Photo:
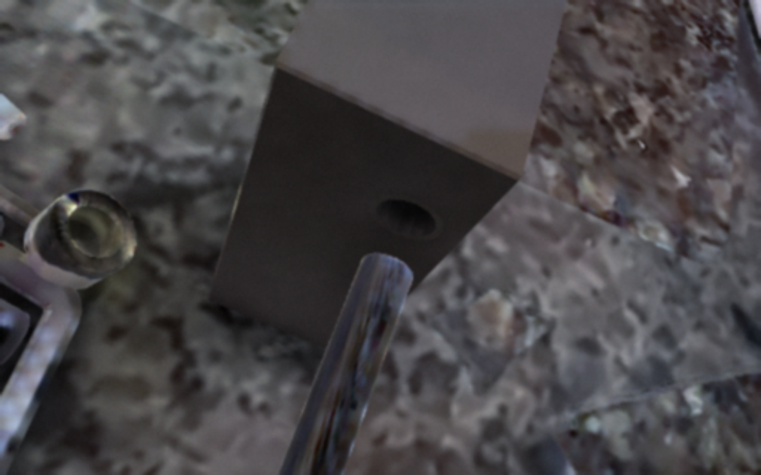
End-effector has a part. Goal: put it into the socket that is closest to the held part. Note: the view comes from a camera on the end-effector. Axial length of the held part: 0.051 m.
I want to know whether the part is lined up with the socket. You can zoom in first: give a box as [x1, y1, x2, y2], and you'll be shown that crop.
[190, 120, 540, 470]
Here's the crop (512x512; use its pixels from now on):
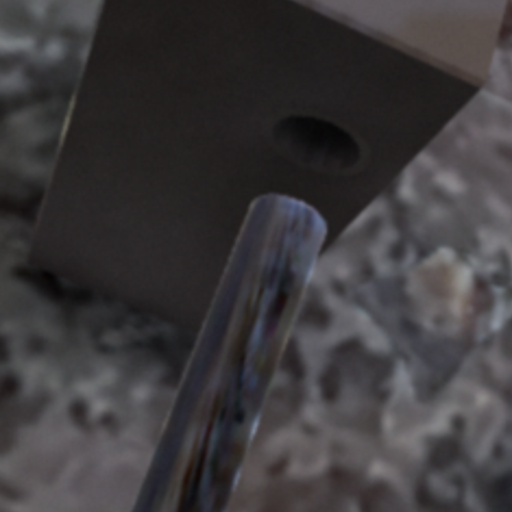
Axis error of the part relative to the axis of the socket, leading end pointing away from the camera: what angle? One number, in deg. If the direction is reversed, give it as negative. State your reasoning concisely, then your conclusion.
If it were straight, the part would be seen about 62° from end-on
It's seen about 68° from end-on
Its tail end leans 68 - 62 = 6° away from the camera, so its leading end points toward the camera
Final answer: -6
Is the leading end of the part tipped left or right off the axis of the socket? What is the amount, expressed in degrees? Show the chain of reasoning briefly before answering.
Leading end at [291, 211]
20 mm back along its center line: [212, 421]
If it were straight, that would be at [219, 417]
The difference has a component of 5.8 px left
At about 12.32 px/mm, that's 5.8 / 12.32 = 0.5 mm
Its tail end leans asin(0.5 / 20) = 1° that way, so its leading end points right
Final answer: Right, 1 degree
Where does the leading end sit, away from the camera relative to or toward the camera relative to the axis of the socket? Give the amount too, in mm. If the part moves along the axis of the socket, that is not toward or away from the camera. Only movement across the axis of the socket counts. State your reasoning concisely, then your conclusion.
Leading end at [291, 211], socket at [315, 143]
Gap along the axis ≈ 6.1 mm
Pushed straight in, it lands at [310, 156]
Its miss has a component of 13.6 px away from the camera
Scale that way ≈ 5.75 px/mm
Offset = 13.6 / 5.75 = 2.4 mm
Final answer: Away, 2.4 mm
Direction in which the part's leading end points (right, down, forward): [0.33, -0.85, 0.41]
